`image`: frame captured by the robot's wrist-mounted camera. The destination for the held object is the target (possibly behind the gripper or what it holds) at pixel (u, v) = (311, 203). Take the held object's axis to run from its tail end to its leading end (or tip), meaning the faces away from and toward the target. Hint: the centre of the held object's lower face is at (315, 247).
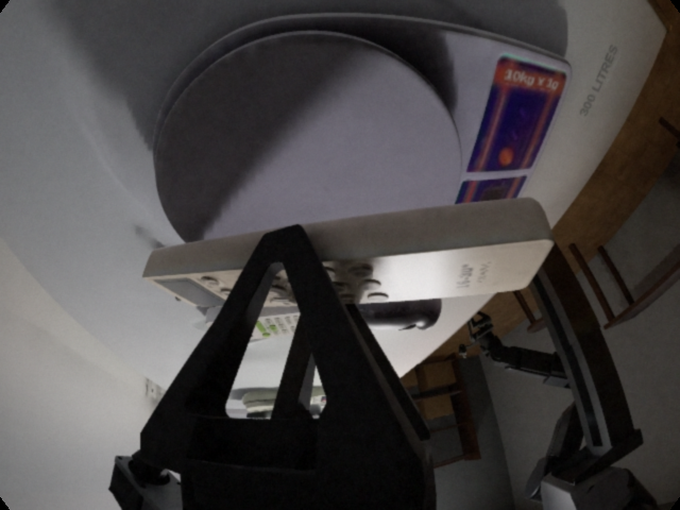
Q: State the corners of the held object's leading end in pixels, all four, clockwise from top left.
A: (154, 247), (536, 193), (515, 250), (200, 277)

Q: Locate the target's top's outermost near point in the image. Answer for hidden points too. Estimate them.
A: (302, 35)

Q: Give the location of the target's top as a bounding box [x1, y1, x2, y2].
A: [154, 38, 462, 288]

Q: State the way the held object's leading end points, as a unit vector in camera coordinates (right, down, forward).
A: [0.06, -0.88, 0.48]

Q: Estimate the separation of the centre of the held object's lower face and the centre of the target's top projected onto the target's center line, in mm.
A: 25.3 mm

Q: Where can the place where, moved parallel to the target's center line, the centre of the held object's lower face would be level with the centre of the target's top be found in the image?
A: (312, 205)

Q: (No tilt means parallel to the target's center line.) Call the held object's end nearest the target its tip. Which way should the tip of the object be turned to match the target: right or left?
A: Left

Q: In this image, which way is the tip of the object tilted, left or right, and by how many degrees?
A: Right, 9.9 degrees

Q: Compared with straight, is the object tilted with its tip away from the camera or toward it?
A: It's tilted with its tip toward the camera.

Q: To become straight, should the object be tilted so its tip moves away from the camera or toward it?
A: It should be tilted so its tip moves away from the camera.

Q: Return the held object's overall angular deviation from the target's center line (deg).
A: 14.4 degrees

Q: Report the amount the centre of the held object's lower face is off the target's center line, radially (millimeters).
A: 1.7 mm
